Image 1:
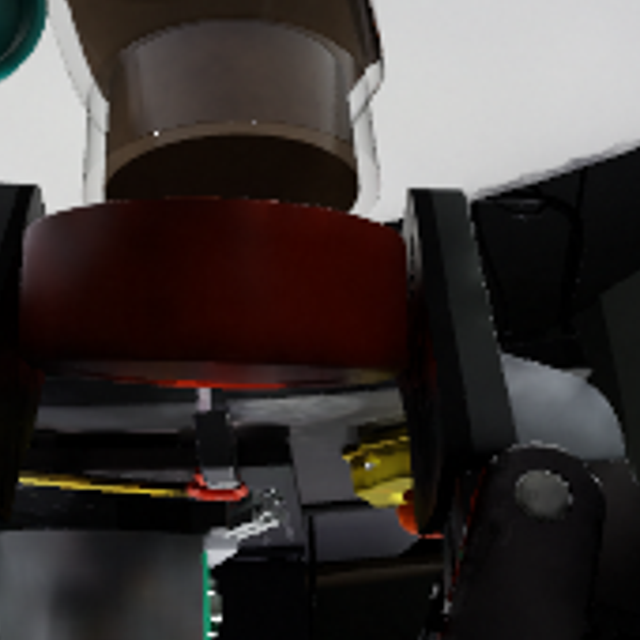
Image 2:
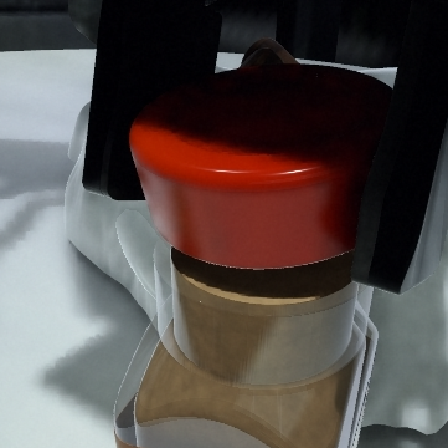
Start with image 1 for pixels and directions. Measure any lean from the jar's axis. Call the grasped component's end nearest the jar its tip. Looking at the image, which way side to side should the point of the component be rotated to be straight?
Left
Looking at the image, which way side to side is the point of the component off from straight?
Right
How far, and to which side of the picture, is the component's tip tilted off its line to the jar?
3° to the right
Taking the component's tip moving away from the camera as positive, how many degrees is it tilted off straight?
-12°
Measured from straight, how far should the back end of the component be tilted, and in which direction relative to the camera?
12°, toward the camera
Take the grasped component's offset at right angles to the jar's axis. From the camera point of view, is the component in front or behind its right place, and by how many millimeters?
In front, 5.6 mm
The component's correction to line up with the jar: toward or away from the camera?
Away
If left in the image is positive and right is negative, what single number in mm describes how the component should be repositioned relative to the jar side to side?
-2.2 mm
